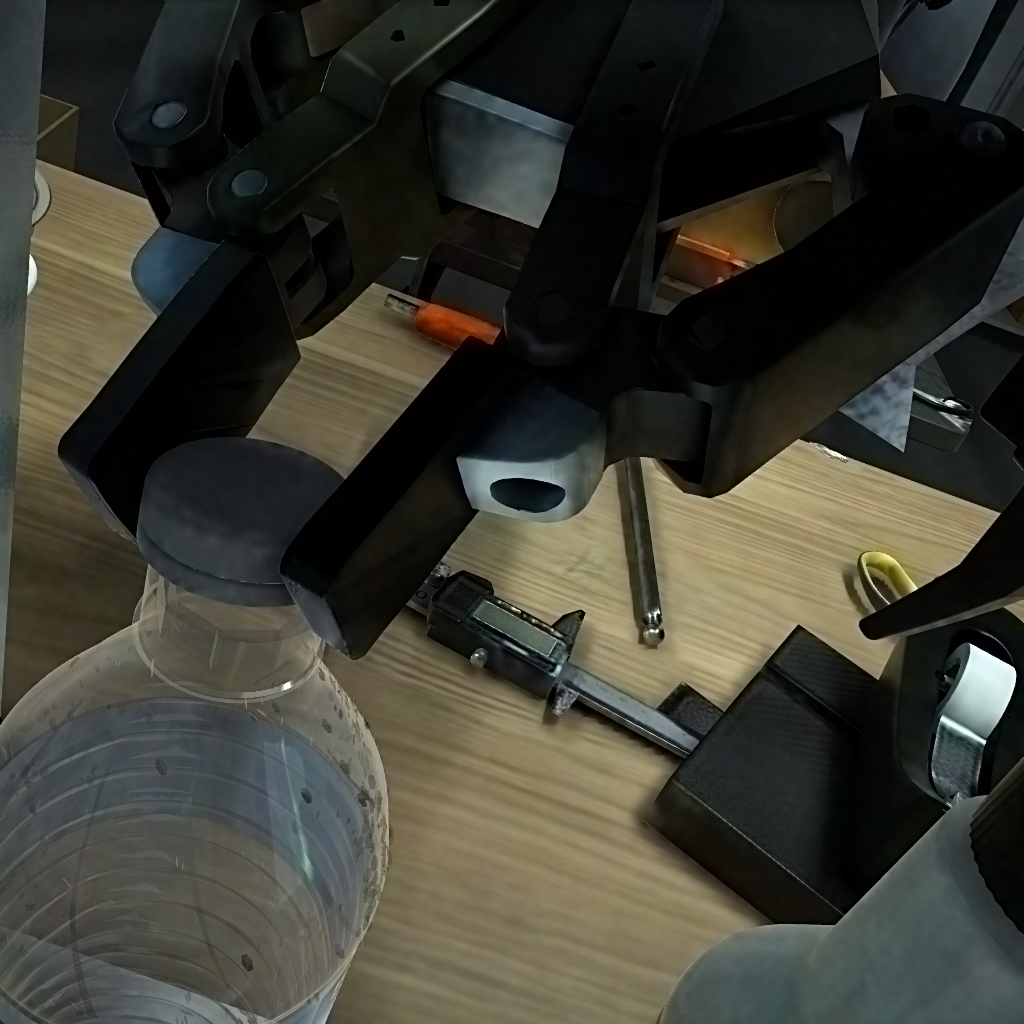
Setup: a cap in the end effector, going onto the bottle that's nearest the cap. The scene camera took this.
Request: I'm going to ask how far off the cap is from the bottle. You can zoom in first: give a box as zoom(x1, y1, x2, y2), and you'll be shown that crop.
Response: zoom(60, 390, 350, 680)
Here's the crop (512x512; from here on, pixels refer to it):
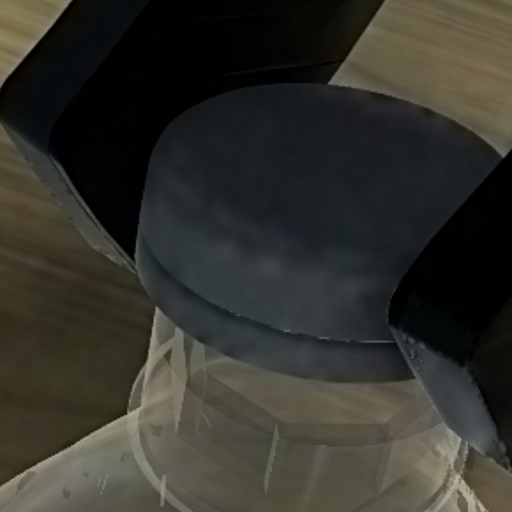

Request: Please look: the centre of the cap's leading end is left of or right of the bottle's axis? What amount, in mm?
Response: Left, 0.6 mm
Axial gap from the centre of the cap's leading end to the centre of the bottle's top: 7.5 mm

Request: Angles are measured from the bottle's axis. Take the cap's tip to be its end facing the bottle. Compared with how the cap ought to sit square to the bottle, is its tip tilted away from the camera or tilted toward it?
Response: Toward it

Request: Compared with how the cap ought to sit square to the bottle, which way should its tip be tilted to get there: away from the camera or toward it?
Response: Away from the camera
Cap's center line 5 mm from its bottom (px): (339, 218)

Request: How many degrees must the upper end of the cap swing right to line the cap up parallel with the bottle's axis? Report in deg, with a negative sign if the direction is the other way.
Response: +2

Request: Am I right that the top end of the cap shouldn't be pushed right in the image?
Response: No
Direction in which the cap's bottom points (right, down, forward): [-0.27, 0.85, 0.46]
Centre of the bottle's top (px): (321, 342)
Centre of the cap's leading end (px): (328, 277)

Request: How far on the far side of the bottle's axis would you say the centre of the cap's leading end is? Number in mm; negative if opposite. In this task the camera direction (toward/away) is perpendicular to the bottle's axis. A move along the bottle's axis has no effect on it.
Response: -1.4
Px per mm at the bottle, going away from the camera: 8.9
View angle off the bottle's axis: 49°
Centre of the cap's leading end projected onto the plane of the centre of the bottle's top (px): (310, 353)
